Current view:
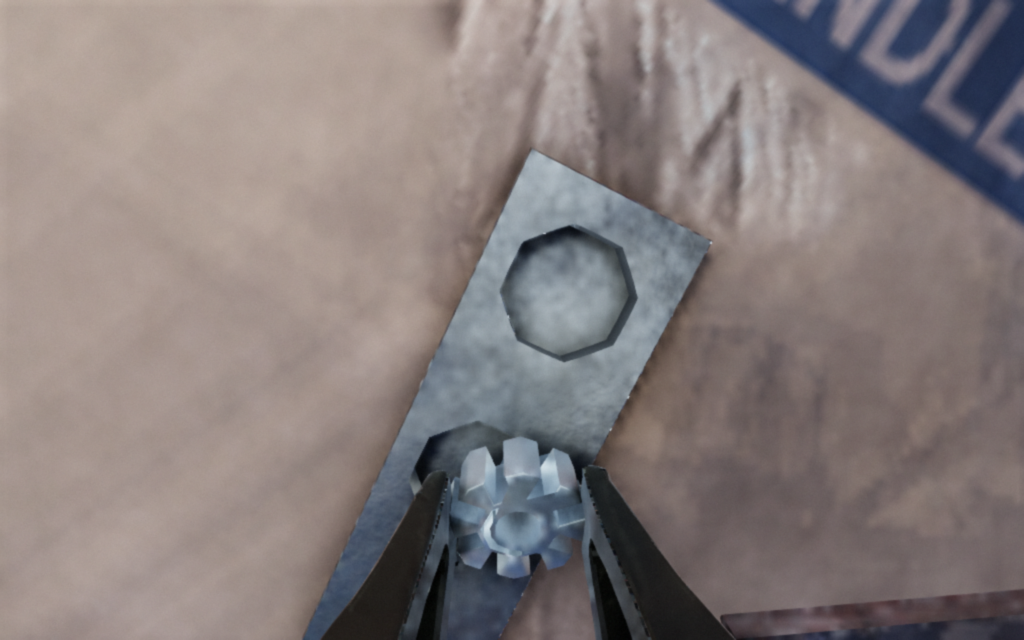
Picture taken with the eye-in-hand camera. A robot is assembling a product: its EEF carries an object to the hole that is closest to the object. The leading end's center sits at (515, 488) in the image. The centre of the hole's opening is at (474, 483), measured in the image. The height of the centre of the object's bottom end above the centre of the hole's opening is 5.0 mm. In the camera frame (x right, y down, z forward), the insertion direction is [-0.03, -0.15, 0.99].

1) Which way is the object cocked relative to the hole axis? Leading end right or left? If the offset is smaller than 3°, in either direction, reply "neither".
neither

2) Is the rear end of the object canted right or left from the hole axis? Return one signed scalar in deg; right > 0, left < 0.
0.4

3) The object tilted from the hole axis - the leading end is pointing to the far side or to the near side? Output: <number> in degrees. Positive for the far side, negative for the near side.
-14.5

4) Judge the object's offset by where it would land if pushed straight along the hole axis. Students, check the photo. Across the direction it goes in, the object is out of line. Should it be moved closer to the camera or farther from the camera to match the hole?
Farther

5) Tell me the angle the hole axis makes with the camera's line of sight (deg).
30.1°

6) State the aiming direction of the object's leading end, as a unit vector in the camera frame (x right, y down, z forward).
[-0.03, -0.39, 0.92]
